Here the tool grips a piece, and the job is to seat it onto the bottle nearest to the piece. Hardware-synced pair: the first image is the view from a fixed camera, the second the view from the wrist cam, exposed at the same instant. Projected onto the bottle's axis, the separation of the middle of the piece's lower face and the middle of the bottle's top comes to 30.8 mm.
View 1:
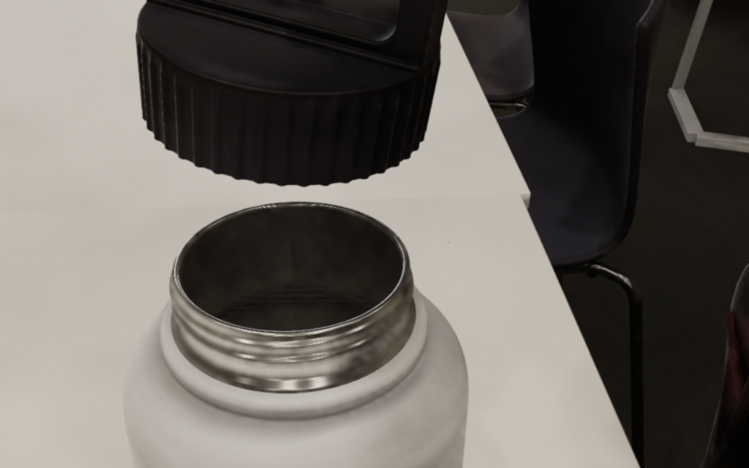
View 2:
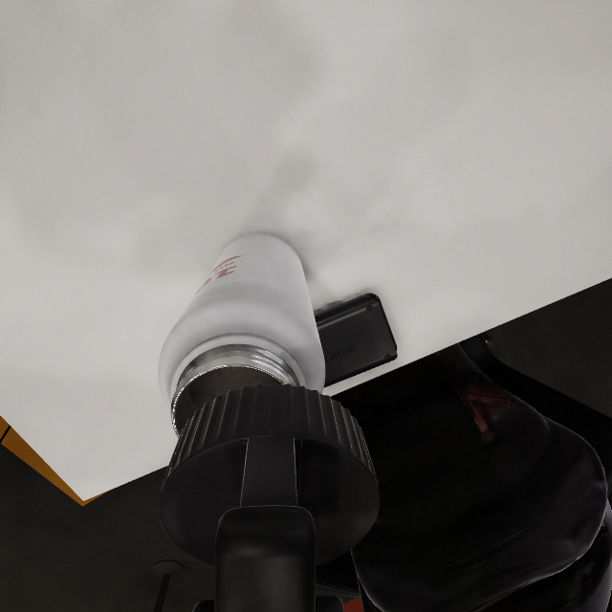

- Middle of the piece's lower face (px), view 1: (286, 111)
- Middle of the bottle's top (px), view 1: (292, 260)
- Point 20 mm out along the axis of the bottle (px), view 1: (288, 188)
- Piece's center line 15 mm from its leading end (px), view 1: (290, 53)
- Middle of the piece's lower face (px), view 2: (272, 455)
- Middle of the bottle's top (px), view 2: (236, 419)
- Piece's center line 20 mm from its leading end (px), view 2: (271, 507)
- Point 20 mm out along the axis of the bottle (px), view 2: (231, 452)
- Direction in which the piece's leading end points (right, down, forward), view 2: [-0.06, -0.46, 0.89]
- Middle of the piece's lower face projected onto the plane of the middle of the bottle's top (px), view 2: (273, 404)
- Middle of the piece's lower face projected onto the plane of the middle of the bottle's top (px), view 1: (291, 220)

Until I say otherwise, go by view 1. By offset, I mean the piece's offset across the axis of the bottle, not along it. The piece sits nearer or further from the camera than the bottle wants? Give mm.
Further, 19 mm.

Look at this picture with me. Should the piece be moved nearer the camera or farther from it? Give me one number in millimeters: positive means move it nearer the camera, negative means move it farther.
+19 mm

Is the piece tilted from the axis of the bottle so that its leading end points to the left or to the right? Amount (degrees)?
6 degrees left

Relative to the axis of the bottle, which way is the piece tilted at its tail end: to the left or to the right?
Right

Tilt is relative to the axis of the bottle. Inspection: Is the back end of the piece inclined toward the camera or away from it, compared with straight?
The back end is inclined 3° toward the camera.

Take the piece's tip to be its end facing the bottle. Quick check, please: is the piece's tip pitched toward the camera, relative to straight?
No
